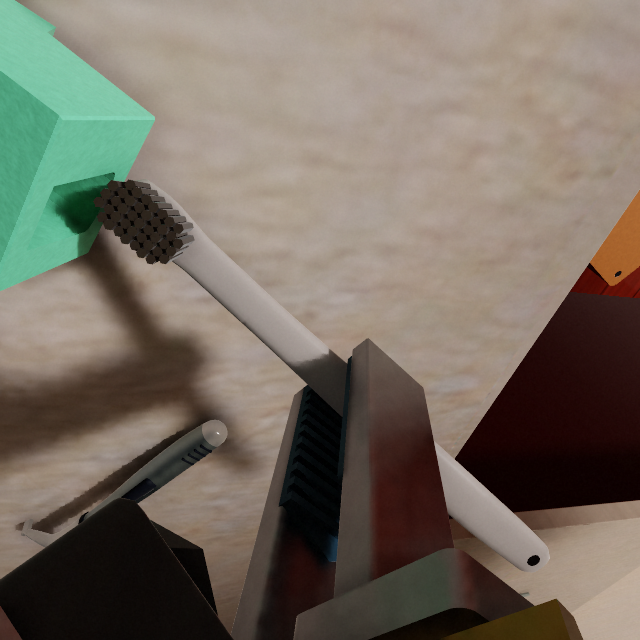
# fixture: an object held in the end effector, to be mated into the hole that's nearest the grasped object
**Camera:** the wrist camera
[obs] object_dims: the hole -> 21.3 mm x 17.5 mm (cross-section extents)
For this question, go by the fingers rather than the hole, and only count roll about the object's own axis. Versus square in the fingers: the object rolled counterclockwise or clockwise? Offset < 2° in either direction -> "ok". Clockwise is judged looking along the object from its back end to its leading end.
clockwise

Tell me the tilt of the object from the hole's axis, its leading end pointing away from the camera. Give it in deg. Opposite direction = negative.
-6

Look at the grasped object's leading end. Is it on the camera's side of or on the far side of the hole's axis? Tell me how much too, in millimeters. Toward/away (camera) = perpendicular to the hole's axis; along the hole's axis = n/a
far side, 4.5 mm

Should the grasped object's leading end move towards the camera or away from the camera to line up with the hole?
towards

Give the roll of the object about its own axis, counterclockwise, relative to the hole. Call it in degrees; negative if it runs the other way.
-15

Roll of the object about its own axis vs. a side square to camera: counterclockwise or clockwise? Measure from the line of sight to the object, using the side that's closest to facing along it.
counterclockwise

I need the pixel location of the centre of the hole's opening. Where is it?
(74, 209)

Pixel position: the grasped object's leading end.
(111, 187)

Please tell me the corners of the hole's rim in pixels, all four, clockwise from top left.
(54, 183), (118, 171), (89, 230), (24, 253)

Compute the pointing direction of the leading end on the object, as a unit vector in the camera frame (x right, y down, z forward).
[-0.71, -0.66, -0.23]

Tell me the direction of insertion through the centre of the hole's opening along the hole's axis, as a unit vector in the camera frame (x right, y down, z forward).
[-0.79, -0.60, -0.14]

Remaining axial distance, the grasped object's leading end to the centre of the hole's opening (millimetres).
1.2 mm

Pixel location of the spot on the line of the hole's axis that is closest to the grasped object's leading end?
(79, 213)

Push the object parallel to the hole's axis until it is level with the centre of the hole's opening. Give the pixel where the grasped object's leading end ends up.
(107, 183)
